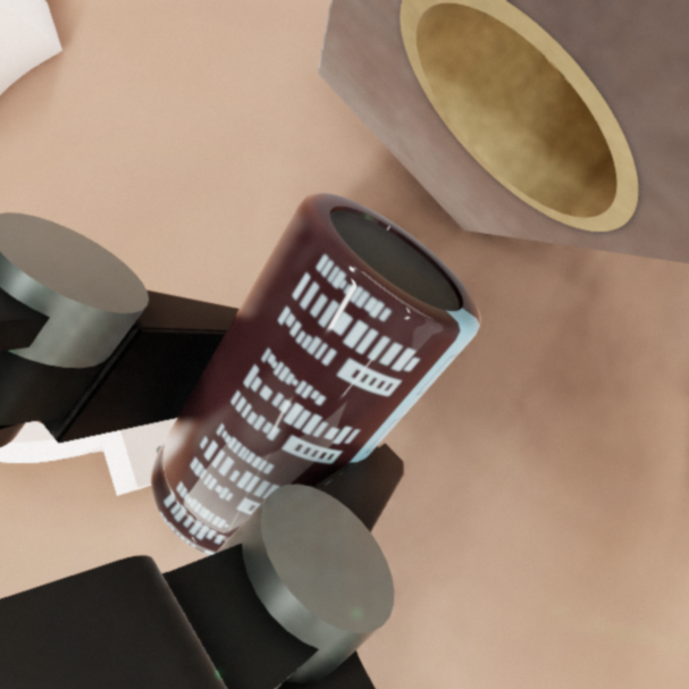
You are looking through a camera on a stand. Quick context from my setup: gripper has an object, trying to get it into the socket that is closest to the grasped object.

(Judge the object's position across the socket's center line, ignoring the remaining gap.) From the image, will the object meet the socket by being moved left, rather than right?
Yes
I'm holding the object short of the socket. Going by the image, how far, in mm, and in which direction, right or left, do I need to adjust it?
0.8 mm, left
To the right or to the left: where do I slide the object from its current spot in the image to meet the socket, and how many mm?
To the left, 0.8 mm
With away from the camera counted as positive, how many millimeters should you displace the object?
2.5 mm
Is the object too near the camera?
Yes
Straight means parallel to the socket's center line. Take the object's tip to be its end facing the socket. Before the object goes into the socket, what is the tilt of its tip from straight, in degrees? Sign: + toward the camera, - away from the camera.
+19.9°
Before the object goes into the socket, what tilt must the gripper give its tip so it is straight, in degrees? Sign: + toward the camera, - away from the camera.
-19.9°
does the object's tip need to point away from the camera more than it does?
yes
